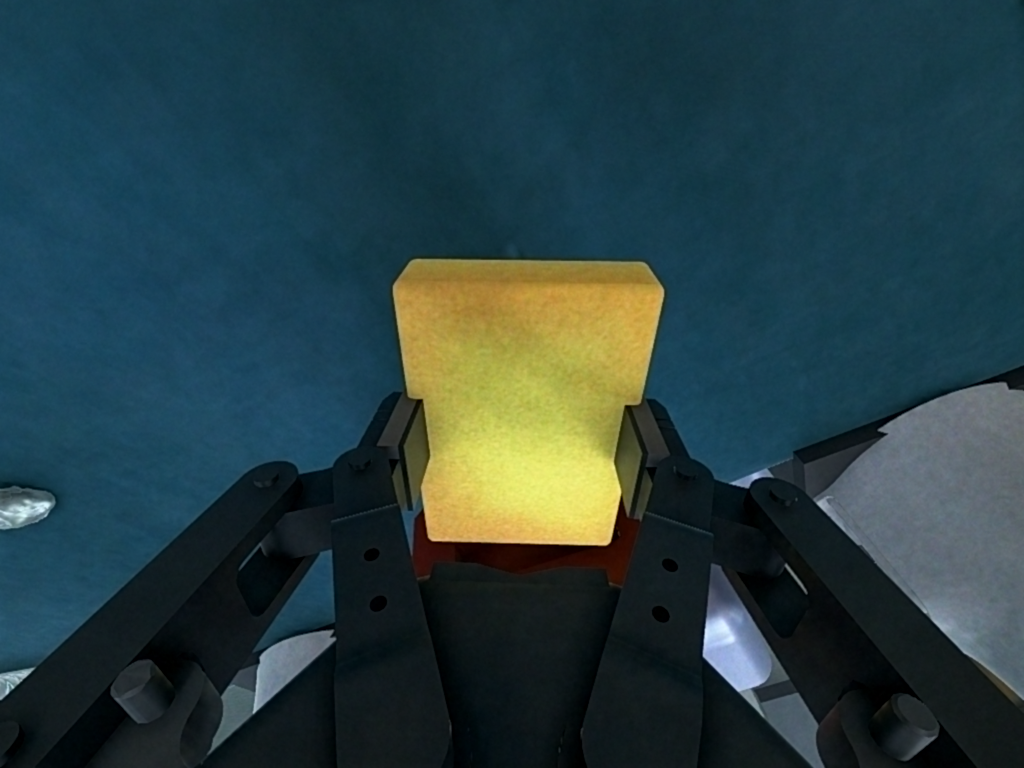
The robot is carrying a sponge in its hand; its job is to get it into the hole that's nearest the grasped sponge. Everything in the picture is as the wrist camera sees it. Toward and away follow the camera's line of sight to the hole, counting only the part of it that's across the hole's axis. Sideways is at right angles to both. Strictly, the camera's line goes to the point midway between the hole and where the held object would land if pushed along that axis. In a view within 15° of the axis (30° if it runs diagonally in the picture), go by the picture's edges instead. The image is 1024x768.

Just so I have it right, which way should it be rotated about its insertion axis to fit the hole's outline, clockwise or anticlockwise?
Anticlockwise
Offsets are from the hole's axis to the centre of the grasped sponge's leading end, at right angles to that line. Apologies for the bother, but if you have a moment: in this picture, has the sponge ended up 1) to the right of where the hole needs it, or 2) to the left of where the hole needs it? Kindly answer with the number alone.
2
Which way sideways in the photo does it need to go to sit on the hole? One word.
right
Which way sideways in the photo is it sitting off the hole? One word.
left
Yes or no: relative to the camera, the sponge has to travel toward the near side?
No
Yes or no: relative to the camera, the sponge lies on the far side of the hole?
No
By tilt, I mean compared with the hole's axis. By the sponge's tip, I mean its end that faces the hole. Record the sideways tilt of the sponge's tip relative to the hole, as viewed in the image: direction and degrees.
Left, 19°
